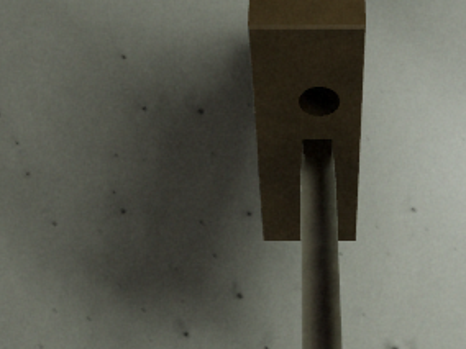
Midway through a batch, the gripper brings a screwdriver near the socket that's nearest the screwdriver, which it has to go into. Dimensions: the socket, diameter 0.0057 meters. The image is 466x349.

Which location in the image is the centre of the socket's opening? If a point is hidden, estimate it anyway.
(319, 101)

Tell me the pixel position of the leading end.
(317, 140)

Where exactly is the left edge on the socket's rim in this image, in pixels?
(298, 101)

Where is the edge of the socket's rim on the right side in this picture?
(340, 101)

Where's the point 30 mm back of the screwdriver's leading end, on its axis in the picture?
(320, 302)

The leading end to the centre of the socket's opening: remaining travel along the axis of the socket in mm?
2.3 mm

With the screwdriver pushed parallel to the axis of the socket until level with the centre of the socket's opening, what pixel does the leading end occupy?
(317, 128)

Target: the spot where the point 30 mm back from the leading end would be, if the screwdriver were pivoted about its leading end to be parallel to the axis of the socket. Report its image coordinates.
(317, 320)

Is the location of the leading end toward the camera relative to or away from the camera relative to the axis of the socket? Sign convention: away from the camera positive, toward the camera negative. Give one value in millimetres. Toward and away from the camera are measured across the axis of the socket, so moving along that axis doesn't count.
5.3

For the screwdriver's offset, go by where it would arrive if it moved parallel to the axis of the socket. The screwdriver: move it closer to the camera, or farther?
Closer

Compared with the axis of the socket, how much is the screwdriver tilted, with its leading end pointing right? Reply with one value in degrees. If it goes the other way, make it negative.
-1

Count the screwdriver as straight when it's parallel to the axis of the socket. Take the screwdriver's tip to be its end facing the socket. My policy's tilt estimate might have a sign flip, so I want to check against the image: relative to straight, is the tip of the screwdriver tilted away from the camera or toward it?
The tip is tilted away from the camera.

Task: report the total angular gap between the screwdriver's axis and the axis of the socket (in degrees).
7°
